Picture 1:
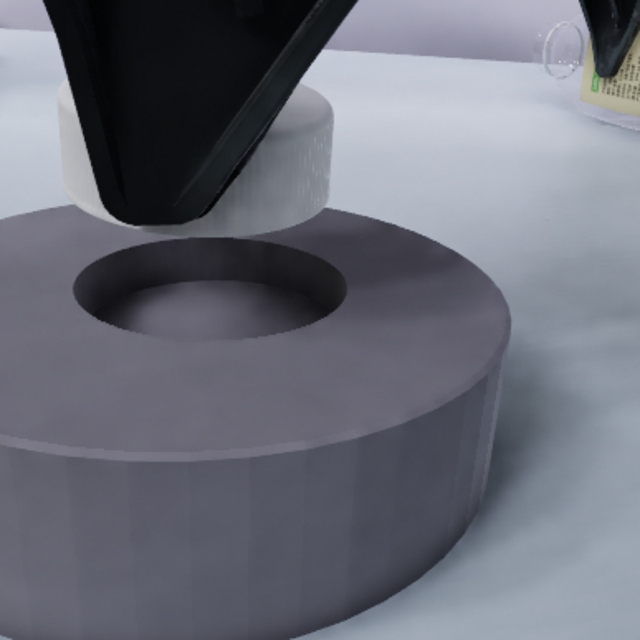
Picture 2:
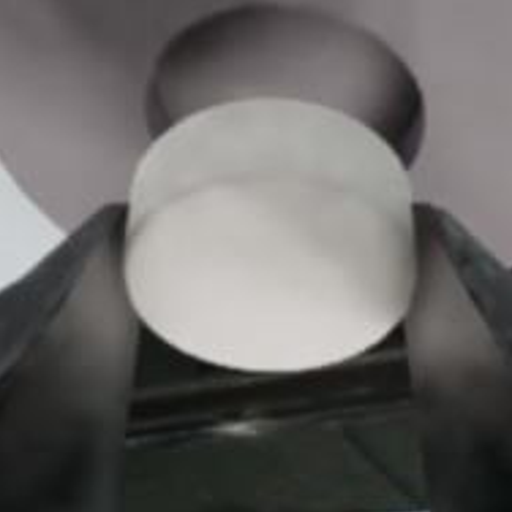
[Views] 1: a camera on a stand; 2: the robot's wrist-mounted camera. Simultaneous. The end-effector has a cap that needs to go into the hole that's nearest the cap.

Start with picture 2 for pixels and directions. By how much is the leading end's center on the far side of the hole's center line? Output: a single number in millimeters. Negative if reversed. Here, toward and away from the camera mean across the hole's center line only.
2
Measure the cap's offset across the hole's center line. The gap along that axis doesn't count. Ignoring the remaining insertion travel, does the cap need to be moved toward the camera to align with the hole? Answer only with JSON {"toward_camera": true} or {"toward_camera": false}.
{"toward_camera": true}
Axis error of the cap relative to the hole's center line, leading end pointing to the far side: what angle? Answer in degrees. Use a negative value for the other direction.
2
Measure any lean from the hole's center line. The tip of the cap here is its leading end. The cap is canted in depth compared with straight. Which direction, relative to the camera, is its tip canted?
Away from the camera
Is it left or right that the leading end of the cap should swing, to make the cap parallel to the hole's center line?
right
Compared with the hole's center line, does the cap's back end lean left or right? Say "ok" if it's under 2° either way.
right
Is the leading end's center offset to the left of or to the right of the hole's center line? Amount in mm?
0 mm
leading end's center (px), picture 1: (203, 184)
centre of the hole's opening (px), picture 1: (216, 281)
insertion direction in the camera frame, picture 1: [-0.11, 0.91, 0.39]
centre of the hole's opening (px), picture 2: (282, 120)
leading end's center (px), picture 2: (271, 207)
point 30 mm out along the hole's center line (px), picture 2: (261, 256)
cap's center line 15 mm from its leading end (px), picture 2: (269, 280)
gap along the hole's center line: 18 mm
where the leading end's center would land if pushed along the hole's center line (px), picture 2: (282, 130)
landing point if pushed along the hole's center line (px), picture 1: (204, 280)
